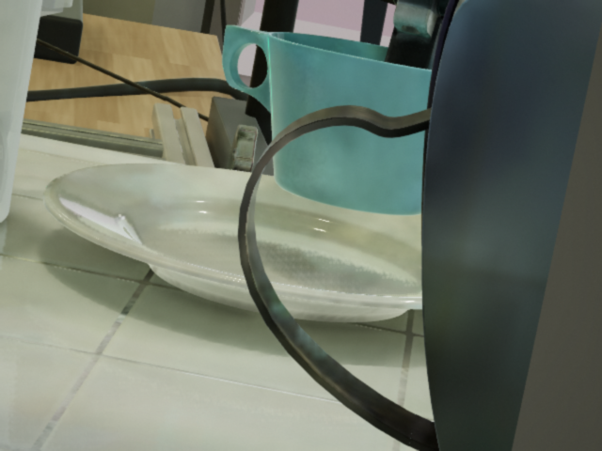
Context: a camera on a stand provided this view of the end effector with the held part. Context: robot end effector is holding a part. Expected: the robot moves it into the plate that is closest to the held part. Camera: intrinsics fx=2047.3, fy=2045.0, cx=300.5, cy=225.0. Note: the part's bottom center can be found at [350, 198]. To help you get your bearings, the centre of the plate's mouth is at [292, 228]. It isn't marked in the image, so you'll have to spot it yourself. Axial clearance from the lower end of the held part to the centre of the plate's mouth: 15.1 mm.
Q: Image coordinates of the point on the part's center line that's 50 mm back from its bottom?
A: [373, 86]
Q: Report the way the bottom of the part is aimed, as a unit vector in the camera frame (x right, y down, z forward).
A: [-0.20, 0.97, 0.17]
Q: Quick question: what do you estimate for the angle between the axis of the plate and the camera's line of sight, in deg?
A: 77 deg
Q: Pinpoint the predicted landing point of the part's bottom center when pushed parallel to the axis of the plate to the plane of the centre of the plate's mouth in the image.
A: [344, 231]
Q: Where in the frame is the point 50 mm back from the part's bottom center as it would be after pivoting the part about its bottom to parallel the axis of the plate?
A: [371, 87]
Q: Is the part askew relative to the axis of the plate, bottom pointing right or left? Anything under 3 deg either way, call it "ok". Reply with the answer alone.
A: ok
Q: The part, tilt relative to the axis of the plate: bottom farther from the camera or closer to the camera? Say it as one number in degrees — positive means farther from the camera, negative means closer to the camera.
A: -3
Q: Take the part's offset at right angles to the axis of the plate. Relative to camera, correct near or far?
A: Near
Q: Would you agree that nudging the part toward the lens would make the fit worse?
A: No
